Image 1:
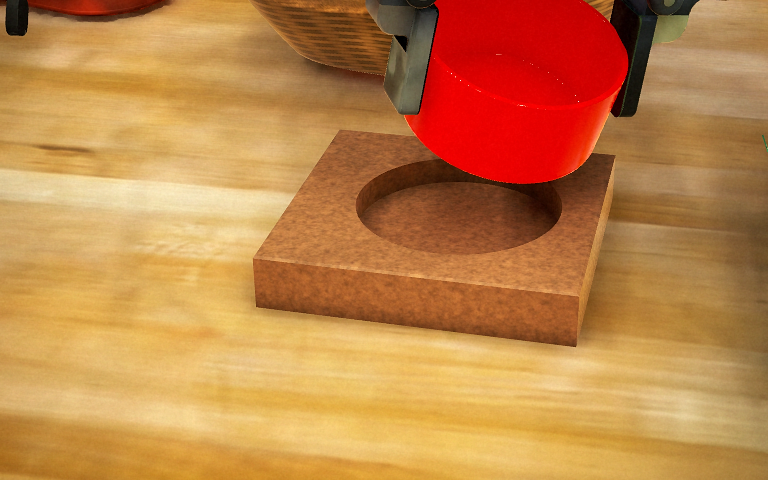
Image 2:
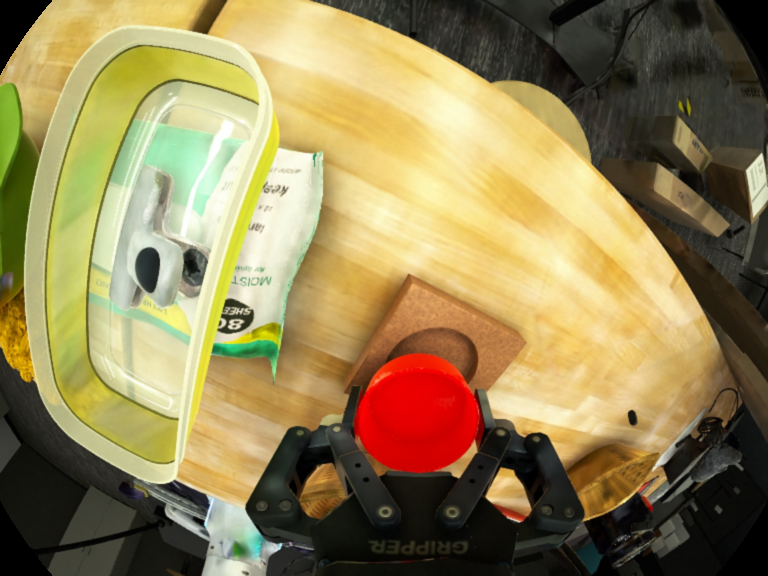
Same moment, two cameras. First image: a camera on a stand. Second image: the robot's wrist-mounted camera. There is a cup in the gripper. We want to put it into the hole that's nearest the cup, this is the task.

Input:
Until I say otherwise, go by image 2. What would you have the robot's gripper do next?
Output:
Swing the cup's tail end 3 degrees right and 20 degrees away from the camera, pivoting on its leading end. Shift the cup 16.1 mm right. Then push it straight in.
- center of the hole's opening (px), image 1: (458, 203)
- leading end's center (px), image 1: (497, 116)
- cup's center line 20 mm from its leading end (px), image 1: (512, 72)
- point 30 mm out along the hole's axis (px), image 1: (459, 126)
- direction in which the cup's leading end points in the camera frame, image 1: [-0.19, 0.69, 0.70]
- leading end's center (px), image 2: (417, 401)
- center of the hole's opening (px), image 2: (432, 368)
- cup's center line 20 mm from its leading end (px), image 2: (418, 414)
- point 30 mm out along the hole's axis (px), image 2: (440, 395)
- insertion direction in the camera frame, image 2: [-0.05, -0.38, 0.92]
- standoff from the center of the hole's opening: 29.7 mm
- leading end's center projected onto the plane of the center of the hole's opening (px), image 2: (412, 374)
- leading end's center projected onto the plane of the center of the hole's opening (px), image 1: (495, 192)
